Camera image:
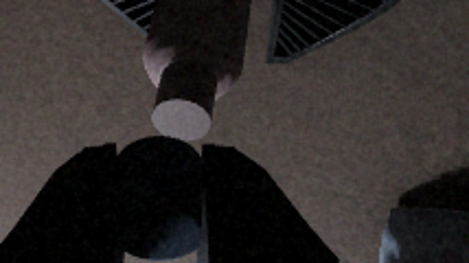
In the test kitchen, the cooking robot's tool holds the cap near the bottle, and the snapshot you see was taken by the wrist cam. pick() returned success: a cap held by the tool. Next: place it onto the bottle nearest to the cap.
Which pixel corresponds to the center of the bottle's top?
[181, 120]
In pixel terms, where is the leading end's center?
[158, 163]
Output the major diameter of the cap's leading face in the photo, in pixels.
89
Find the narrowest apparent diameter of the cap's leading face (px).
58
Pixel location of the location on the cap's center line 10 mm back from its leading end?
[159, 210]
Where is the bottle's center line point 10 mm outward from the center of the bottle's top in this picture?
[173, 159]
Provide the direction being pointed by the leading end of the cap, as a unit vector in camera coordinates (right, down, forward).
[0.01, -0.71, 0.71]
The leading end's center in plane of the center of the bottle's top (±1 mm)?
No
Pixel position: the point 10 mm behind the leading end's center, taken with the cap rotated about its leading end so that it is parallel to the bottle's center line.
[149, 210]
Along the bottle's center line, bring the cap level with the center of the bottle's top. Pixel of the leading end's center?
[173, 90]
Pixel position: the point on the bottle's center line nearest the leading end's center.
[167, 194]
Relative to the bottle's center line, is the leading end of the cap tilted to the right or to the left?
Left
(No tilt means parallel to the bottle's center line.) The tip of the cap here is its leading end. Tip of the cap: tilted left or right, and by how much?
Left by 10°
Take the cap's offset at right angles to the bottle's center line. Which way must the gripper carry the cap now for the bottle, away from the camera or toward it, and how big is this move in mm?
Away from the camera, 8 mm.
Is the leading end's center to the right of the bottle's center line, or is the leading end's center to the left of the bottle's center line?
Left
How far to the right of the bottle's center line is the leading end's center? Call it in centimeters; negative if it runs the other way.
-0.3
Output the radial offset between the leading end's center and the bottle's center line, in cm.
0.8
